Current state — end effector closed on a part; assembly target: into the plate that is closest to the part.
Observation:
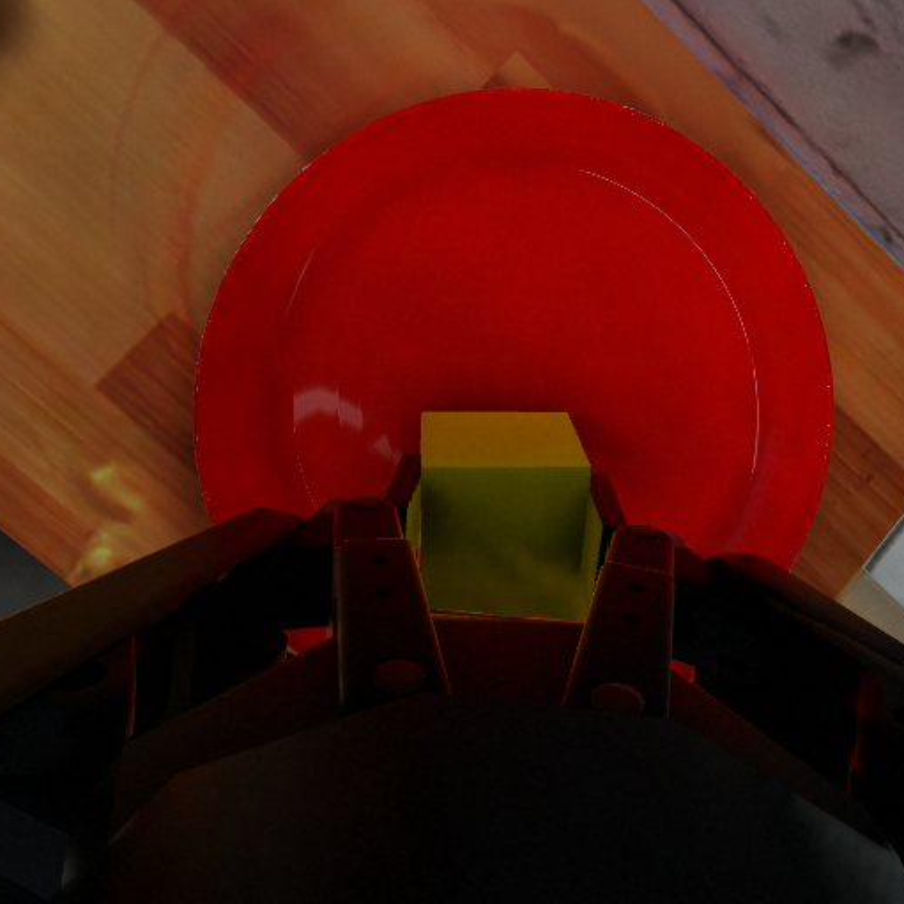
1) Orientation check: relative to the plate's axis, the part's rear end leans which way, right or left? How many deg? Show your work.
Leading end at [493, 483]
20 mm back along its center line: [503, 503]
If it were straight, that would be at [502, 499]
The difference has a component of 0.9 px right
At about 4.06 px/mm, that's 0.9 / 4.06 = 0.2 mm
Its rear end leans asin(0.2 / 20) = 1° that way, so its leading end points left
Final answer: right, 1 degree
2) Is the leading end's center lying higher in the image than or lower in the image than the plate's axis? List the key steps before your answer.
Leading end at [493, 483], plate at [536, 407]
Gap along the axis ≈ 2.9 mm
Pushed straight in, it lands at [492, 481]
Its miss has a component of 73.3 px down in the image
Scale that way ≈ 3.58 px/mm
Offset = 73.3 / 3.58 = 20.5 mm
Final answer: lower
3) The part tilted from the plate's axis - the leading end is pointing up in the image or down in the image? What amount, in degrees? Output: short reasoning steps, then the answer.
Leading end at [493, 483]
20 mm back along its center line: [503, 503]
If it were straight, that would be at [502, 499]
The difference has a component of 3.8 px down in the image
At about 4.1 px/mm, that's 3.8 / 4.1 = 0.9 mm
Its rear end leans asin(0.9 / 20) = 3° that way, so its leading end points up in the image
Final answer: up, 3 degrees
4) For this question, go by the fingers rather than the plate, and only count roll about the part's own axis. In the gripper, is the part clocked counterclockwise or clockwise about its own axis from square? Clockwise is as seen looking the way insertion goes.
counterclockwise
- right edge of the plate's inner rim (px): [828, 403]
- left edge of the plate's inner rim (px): [201, 411]
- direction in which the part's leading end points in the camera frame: [-0.15, -0.03, 0.99]
